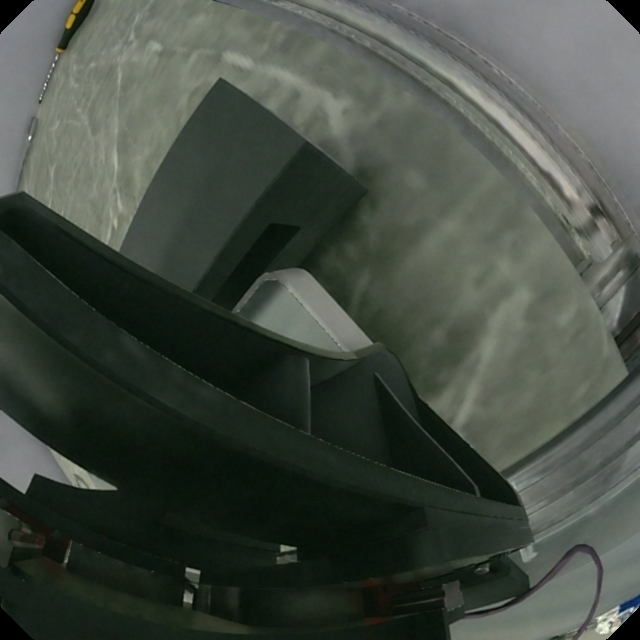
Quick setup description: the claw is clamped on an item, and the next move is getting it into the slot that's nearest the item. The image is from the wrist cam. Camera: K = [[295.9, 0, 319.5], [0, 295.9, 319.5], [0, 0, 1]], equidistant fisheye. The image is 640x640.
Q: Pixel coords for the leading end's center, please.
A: (238, 314)

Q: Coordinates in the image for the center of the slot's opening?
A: (231, 294)

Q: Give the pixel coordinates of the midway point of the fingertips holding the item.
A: (307, 390)

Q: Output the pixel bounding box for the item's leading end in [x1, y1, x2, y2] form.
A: [194, 264, 291, 360]

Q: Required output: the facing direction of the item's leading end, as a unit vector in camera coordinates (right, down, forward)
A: [-0.67, -0.74, 0.06]

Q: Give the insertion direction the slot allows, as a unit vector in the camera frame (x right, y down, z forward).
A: [-0.67, -0.74, 0.05]

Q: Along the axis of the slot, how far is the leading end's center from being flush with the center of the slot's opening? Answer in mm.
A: 3.2 mm

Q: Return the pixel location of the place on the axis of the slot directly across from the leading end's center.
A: (236, 300)

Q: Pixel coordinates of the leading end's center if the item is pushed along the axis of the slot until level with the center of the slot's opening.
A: (234, 309)

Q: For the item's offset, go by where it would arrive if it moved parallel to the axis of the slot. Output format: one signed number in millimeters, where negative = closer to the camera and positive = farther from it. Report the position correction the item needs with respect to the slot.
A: -20.0

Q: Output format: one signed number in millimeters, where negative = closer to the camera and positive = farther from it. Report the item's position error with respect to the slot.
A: 20.0
